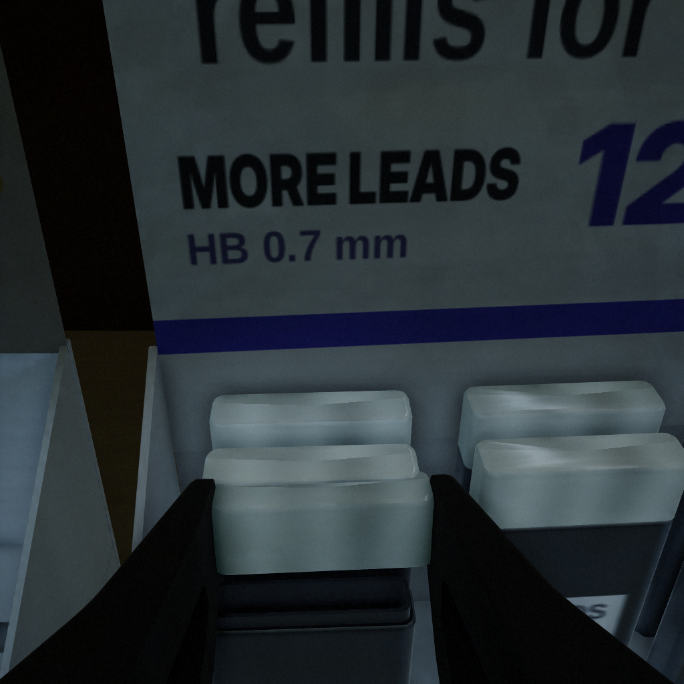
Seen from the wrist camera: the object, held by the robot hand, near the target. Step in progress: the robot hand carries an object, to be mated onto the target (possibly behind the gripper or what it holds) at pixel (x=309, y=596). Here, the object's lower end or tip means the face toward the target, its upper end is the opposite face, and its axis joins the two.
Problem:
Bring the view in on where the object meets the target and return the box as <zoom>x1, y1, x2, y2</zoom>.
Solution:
<zoom>70, 314, 440, 684</zoom>
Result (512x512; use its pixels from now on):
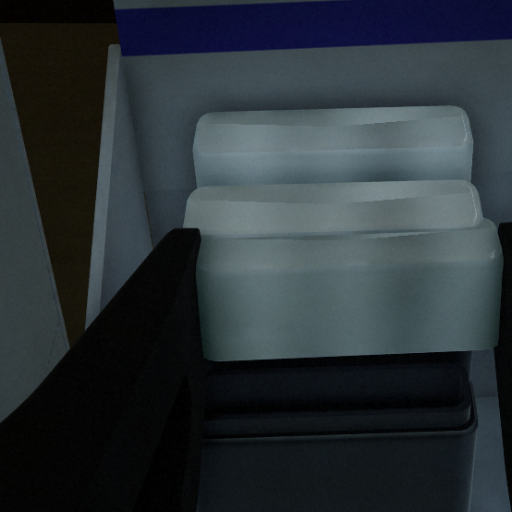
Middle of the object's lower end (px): (350, 331)
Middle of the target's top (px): (330, 390)
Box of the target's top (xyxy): [189, 361, 468, 420]
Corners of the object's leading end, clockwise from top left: (206, 312), (491, 301), (503, 351), (198, 364)
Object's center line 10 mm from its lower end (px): (348, 256)
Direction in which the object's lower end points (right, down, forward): [0.01, 0.91, 0.42]
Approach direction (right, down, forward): [-0.01, 0.84, 0.55]
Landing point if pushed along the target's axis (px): (350, 365)
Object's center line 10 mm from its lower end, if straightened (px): (350, 265)
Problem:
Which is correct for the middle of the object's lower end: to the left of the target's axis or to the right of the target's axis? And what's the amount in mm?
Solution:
2.2 mm right
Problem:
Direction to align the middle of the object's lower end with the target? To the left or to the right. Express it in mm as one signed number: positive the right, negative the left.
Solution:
-2.2
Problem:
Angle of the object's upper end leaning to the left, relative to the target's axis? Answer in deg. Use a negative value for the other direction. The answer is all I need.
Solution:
1
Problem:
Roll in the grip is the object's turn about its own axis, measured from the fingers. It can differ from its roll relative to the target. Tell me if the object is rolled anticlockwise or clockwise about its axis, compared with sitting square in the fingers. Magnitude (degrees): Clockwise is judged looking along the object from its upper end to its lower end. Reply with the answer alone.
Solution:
1° anticlockwise
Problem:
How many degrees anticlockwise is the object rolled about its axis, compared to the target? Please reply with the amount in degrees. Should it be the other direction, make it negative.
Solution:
0
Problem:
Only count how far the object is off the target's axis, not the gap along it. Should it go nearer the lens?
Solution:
Yes
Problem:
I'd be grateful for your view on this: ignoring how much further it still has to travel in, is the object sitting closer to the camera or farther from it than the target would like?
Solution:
farther
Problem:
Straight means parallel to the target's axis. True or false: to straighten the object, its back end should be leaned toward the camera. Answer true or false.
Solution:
true
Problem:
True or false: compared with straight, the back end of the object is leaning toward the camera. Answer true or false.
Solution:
false
